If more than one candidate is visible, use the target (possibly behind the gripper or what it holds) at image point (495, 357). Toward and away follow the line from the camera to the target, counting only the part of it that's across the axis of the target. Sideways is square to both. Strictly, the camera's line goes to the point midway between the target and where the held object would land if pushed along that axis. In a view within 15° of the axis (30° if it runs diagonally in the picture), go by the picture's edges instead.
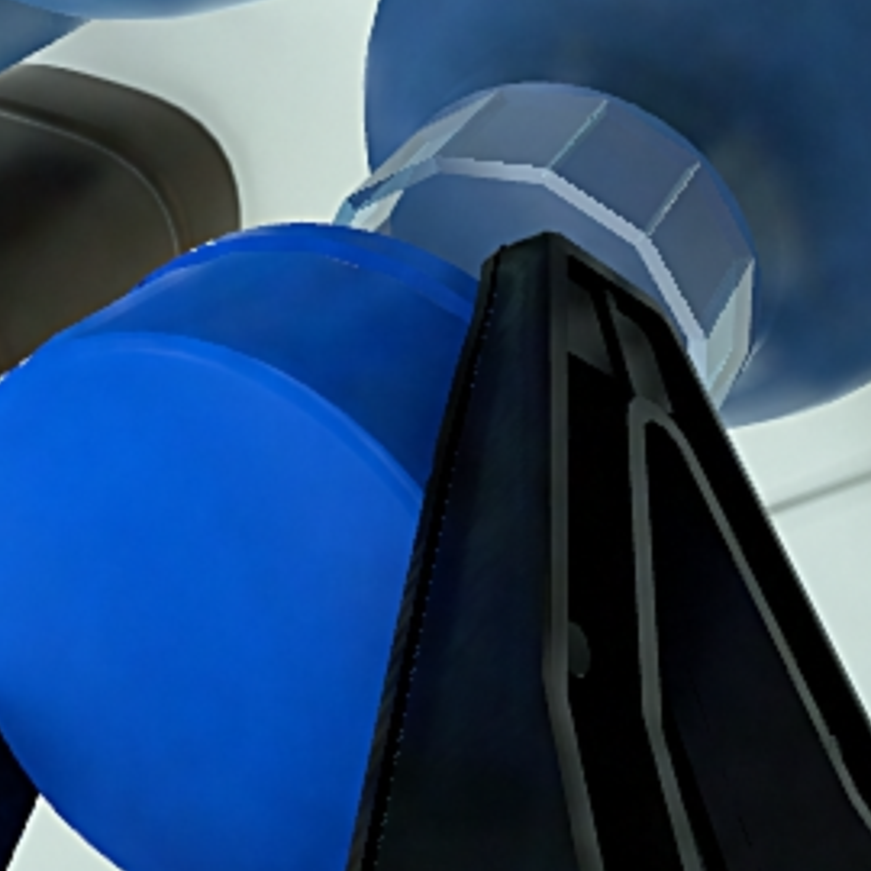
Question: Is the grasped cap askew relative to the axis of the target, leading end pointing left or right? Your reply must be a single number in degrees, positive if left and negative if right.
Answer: -6.7

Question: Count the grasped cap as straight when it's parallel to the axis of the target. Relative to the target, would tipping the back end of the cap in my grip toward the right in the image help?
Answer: Yes

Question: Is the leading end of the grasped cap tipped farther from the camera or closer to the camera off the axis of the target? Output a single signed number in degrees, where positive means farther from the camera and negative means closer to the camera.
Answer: 6.0

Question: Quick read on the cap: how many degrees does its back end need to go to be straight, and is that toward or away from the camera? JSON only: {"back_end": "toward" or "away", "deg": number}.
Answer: {"back_end": "away", "deg": 6.0}

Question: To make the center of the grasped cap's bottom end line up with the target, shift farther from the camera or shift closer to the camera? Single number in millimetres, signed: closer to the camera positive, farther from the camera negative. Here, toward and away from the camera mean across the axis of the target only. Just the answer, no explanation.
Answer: -2.4

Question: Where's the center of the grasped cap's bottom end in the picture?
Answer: x=344, y=525

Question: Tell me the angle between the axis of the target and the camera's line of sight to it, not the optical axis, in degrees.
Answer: 36.2°

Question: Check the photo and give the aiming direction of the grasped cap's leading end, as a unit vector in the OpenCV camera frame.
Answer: [0.48, -0.34, 0.81]

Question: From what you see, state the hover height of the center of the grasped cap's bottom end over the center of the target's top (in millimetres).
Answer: 29.7 mm

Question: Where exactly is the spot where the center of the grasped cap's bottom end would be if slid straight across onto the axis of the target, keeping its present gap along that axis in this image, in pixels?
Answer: x=343, y=556

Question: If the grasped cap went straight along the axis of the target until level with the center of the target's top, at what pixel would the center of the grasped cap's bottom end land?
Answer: x=498, y=330
